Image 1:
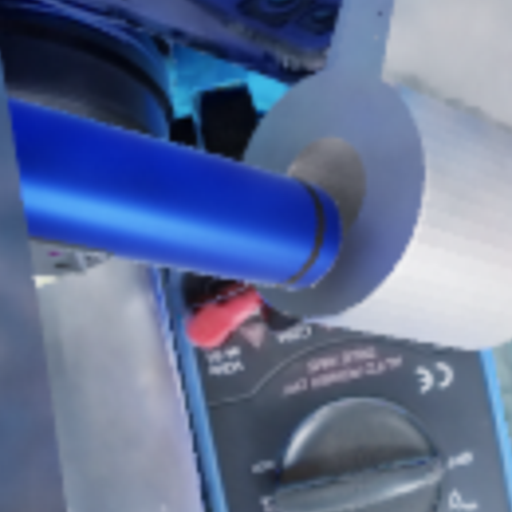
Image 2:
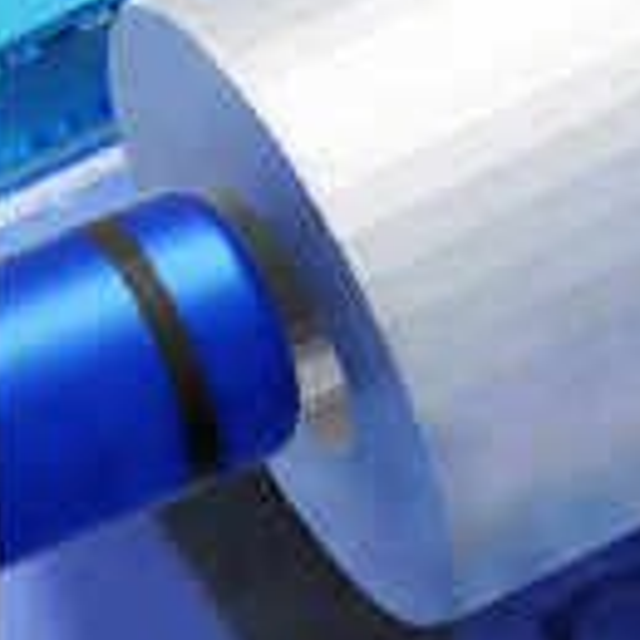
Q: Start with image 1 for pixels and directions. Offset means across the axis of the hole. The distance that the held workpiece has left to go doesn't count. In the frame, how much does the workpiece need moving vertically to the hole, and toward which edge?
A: 7 mm, toward the top edge

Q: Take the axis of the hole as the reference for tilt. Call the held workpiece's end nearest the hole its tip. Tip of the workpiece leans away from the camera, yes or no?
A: Yes

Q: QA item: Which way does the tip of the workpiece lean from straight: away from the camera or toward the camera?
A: The tip leans 4° away from the camera.

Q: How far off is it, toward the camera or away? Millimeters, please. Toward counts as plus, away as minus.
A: +2 mm

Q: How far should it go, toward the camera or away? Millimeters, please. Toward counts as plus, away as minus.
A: -2 mm
